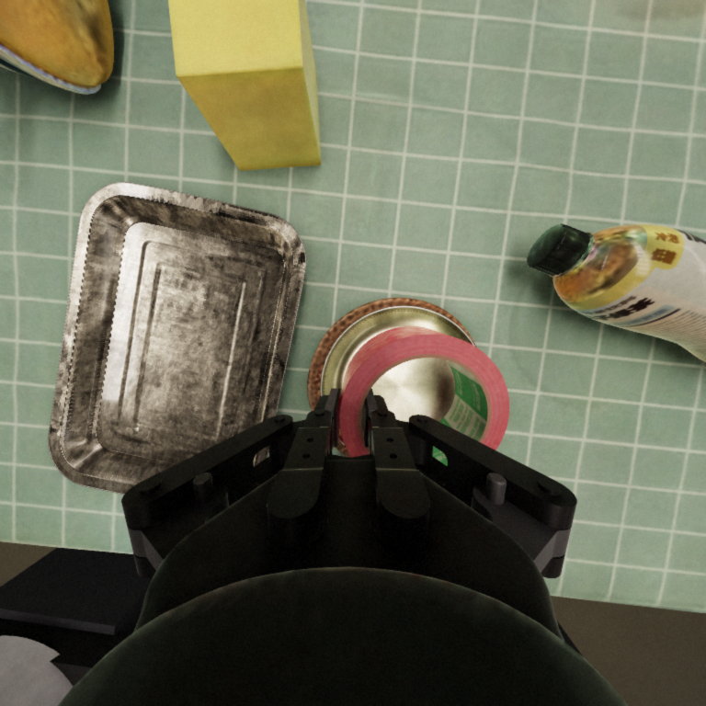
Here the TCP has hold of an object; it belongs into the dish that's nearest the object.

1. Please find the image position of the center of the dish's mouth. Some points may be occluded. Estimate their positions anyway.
(403, 389)
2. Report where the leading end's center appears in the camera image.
(406, 391)
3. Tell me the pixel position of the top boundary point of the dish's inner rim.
(404, 308)
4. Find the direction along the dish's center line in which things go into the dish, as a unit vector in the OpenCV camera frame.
[0.01, -0.06, 1.00]
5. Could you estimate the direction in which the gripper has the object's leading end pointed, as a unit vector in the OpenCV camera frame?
[0.00, -0.22, 0.97]
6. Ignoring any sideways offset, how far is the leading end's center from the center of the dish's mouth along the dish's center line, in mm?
Can't tell exactly from this far: roughly 0 to 19 mm. A closer look would settle it.
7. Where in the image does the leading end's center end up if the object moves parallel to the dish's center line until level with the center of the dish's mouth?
(404, 388)
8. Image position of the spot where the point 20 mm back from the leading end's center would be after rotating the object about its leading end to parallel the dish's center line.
(413, 397)
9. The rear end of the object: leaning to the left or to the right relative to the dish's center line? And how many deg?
0°
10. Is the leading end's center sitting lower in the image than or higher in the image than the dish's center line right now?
Higher
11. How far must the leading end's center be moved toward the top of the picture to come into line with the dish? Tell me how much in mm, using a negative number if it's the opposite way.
-1.3
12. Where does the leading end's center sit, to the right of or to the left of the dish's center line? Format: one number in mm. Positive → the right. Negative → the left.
0.3
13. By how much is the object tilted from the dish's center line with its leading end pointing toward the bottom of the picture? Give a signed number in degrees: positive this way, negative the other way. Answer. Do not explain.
-10
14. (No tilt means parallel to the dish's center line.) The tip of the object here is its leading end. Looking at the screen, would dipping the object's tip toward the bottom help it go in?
Yes
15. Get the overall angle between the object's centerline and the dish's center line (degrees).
10
